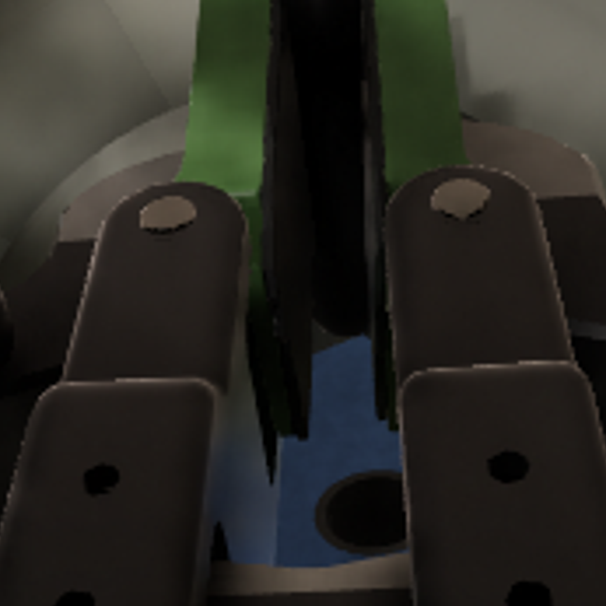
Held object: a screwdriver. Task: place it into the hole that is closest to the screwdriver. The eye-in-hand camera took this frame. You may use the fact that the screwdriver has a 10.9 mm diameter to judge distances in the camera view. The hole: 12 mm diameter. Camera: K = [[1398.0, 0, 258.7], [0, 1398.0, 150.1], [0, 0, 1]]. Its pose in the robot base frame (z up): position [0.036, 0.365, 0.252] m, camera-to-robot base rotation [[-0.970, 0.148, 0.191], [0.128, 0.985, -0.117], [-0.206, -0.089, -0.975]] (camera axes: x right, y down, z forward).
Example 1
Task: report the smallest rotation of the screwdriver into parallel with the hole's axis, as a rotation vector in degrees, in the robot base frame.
[-15, 1, 0]
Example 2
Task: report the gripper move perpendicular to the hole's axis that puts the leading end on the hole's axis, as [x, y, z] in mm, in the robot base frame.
[0.0, -0.3, -0.4]
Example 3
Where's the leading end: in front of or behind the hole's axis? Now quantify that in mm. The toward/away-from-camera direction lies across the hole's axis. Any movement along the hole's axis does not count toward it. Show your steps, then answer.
Leading end at (351, 327), hole at (376, 511)
Gap along the axis ≈ 26.2 mm
Pushed straight in, it lands at (375, 514)
Its miss has a component of 2.8 px toward the viewer
Scale that way ≈ 5.83 px/mm
Offset = 2.8 / 5.83 = 0.5 mm
So: In front, 0.5 mm
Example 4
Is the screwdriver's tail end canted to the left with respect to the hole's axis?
No
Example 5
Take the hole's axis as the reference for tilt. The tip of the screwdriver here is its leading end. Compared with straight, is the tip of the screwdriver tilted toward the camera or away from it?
The tip is tilted 15° toward the camera.
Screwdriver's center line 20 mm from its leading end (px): (335, 147)
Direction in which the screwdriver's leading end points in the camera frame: [0.10, 0.97, 0.20]
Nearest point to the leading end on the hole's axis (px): (352, 324)
